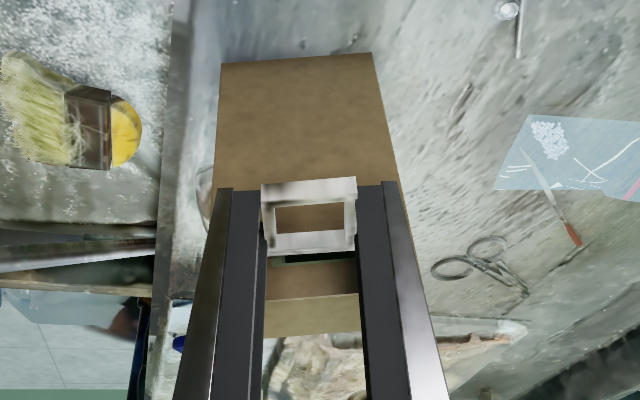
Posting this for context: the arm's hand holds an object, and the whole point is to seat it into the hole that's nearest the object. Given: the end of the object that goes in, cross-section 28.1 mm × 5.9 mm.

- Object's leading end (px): (310, 245)
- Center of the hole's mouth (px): (332, 246)
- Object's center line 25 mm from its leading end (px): (304, 195)
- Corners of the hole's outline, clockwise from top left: (281, 237), (380, 229), (384, 255), (282, 263)
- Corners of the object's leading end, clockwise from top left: (266, 240), (354, 234), (356, 250), (266, 256)
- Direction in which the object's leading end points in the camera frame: [0.05, 0.62, 0.78]
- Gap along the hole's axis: 2.0 mm
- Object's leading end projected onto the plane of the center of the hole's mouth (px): (311, 248)
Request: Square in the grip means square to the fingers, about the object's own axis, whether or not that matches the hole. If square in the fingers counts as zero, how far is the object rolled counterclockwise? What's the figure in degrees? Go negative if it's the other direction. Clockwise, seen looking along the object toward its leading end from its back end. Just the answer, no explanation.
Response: 1
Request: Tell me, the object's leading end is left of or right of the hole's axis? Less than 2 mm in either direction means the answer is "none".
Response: Left
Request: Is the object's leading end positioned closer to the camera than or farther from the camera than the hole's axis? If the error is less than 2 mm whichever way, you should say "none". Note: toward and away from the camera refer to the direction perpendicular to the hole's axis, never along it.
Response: none
